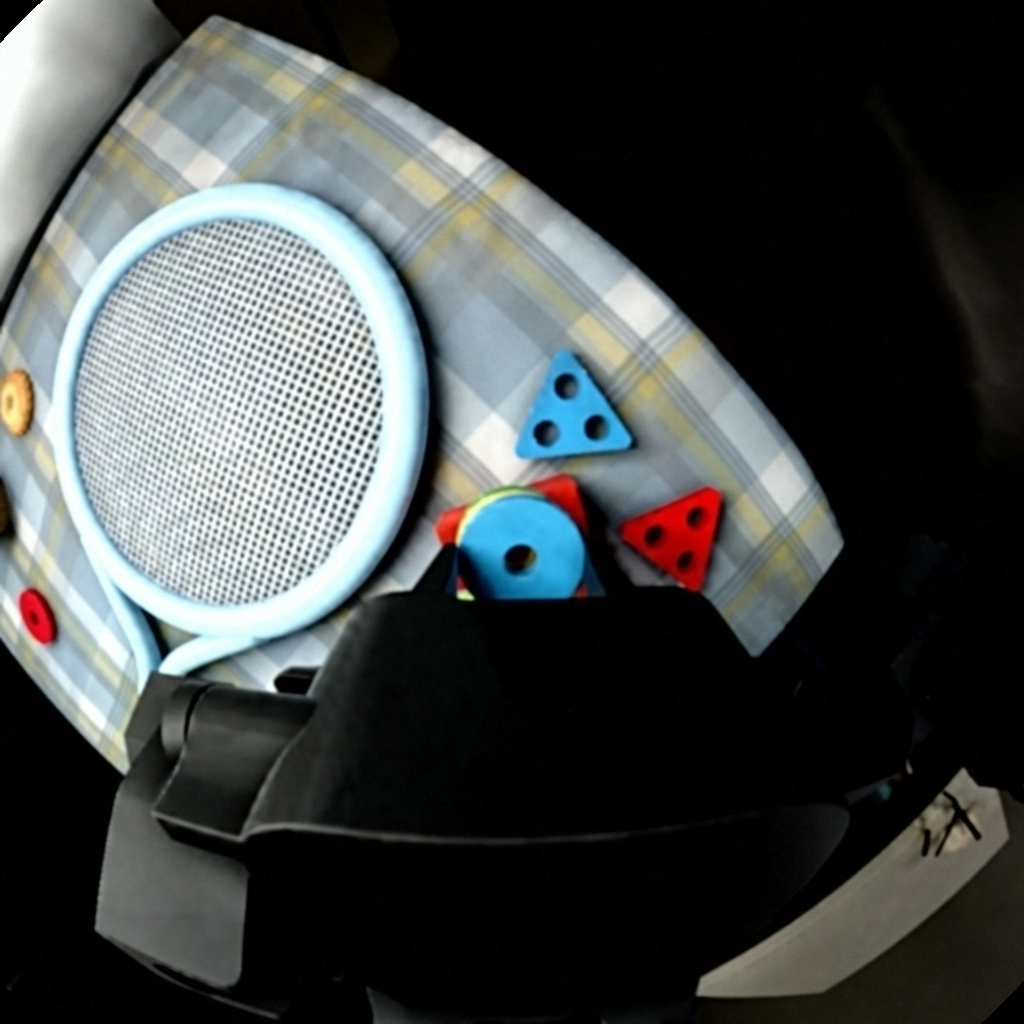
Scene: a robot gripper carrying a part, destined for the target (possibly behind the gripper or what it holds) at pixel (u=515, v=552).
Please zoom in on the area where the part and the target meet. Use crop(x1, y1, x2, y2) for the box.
crop(400, 460, 630, 690)
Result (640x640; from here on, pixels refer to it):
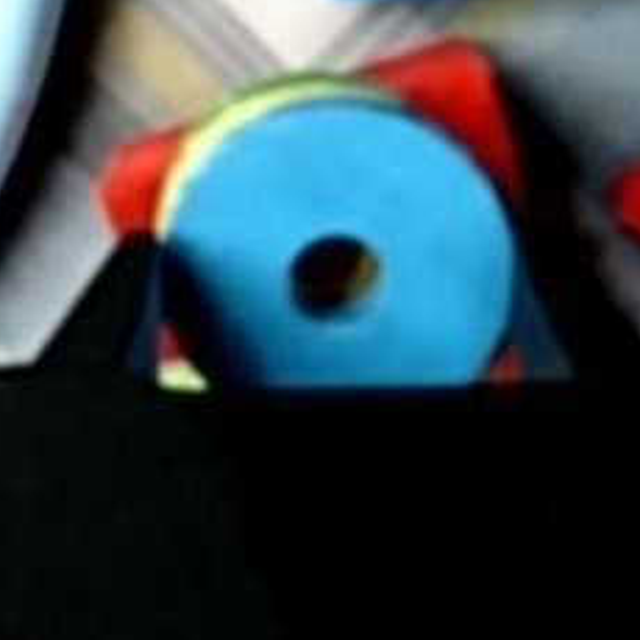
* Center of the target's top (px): x=321, y=257
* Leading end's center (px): x=335, y=260
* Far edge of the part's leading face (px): x=351, y=413
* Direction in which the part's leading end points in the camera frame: [-0.01, -0.26, 0.97]
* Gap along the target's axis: 5.5 mm
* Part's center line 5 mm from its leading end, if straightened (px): x=337, y=272
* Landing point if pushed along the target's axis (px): x=334, y=246

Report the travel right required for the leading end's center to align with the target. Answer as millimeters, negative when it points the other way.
-1.9

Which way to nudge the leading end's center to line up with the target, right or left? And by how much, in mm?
1.9 mm left

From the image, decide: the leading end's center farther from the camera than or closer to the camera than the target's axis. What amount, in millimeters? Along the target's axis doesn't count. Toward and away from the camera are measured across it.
1.3 mm closer

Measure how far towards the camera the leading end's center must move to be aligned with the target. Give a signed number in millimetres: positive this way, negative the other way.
-1.3
